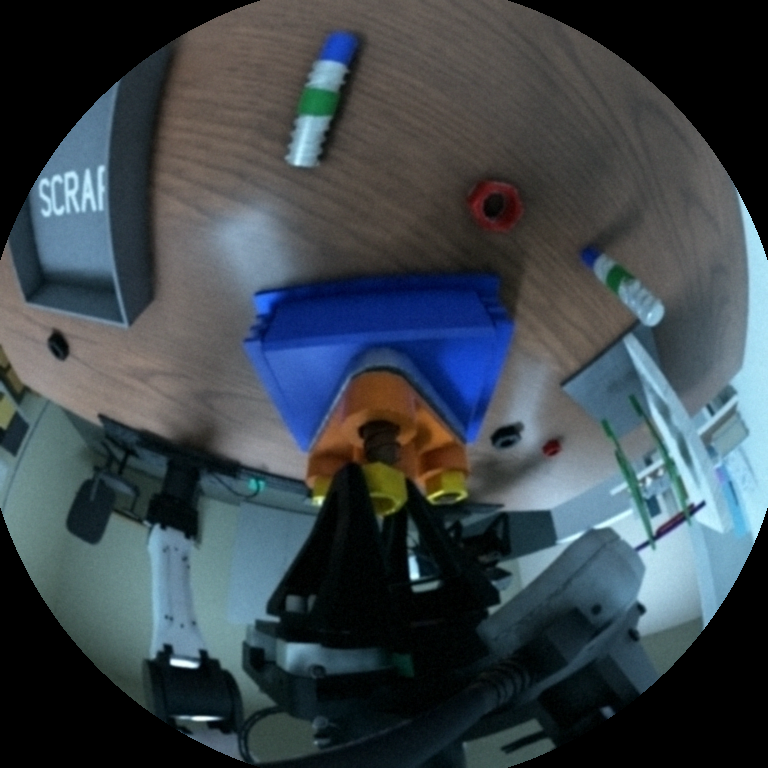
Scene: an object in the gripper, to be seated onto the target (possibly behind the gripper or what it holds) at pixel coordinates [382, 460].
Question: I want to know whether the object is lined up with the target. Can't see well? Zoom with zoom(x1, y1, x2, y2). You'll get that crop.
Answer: zoom(330, 450, 430, 550)
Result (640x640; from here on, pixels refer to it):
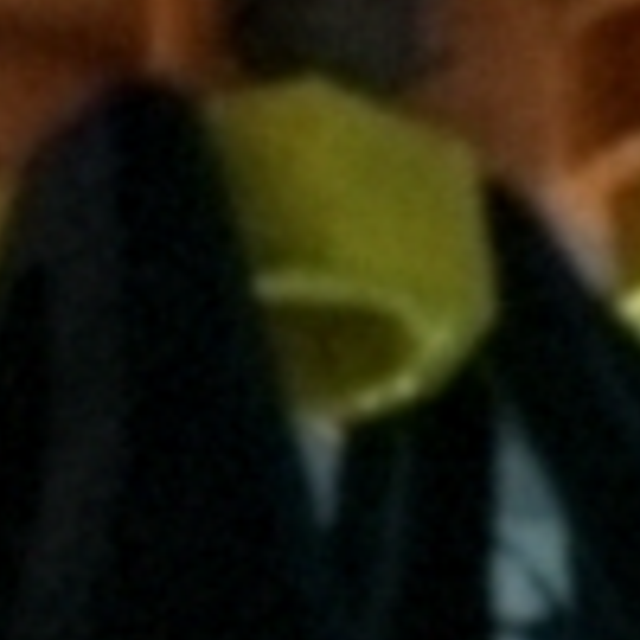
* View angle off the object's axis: 61.2°
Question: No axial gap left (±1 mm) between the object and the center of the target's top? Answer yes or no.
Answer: No
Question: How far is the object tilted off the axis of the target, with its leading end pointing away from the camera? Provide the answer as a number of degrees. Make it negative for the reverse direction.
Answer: 6.3
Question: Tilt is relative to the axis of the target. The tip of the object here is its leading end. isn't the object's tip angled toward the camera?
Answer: no
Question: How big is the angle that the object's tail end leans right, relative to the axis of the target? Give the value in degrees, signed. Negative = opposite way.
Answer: 2.6
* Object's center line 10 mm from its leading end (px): (274, 291)
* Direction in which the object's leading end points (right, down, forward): [-0.08, -0.66, 0.74]
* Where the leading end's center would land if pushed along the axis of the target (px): (267, 100)
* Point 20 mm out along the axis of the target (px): (342, 299)
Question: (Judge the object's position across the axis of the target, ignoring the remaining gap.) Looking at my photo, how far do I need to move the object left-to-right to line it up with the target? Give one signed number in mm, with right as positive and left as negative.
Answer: +5.6 mm
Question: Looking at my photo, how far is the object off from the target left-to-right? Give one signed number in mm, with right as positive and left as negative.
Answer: -5.6 mm
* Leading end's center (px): (268, 183)
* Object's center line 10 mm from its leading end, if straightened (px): (269, 297)
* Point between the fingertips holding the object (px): (291, 170)
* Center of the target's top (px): (335, 67)
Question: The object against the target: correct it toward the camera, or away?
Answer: toward the camera
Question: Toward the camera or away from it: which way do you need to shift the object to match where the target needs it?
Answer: Toward
